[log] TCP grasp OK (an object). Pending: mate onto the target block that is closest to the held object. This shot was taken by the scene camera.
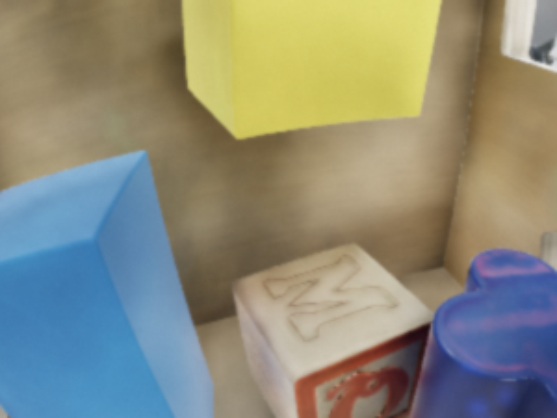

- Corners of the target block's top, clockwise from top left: [229, 279], [354, 239], [443, 318], [294, 382]
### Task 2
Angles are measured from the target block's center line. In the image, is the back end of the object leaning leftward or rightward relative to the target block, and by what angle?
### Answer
Rightward, 4°
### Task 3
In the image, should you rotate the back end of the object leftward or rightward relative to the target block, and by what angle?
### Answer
Leftward, 4°
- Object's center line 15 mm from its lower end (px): [298, 11]
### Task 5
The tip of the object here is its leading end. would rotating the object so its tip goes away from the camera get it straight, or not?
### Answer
no
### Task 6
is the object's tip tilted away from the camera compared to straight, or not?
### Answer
yes
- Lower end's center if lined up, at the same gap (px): [329, 111]
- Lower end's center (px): [294, 96]
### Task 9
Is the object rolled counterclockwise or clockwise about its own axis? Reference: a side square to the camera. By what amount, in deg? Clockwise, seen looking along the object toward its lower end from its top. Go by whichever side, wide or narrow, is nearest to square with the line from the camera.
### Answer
Counterclockwise, 25°
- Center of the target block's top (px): [330, 296]
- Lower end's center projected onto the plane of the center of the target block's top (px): [302, 262]
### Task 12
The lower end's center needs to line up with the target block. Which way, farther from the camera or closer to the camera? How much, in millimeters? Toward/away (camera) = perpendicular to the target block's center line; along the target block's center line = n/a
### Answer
Closer, 11.7 mm
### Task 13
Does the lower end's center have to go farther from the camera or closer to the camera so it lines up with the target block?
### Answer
Closer
